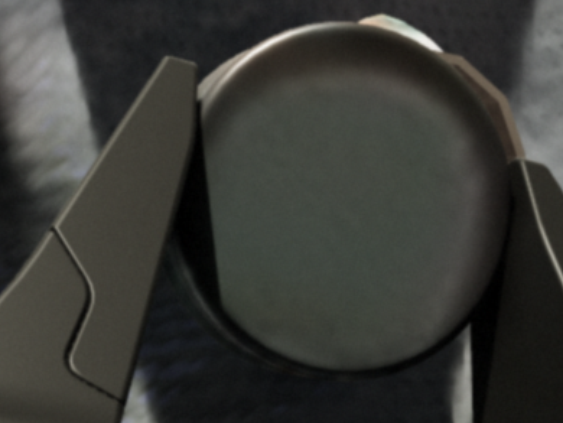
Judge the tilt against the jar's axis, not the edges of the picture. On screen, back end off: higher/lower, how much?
Higher, 3°
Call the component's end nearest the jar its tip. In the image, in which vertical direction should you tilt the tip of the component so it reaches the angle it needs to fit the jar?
Up
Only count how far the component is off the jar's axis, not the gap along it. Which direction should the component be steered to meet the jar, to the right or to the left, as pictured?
It should be steered to the right.
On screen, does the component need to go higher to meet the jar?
Yes
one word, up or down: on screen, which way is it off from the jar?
down
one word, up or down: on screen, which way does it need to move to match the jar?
up
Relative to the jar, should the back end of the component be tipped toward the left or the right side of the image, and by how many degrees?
Toward the left side, 11 degrees
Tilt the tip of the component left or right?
Right
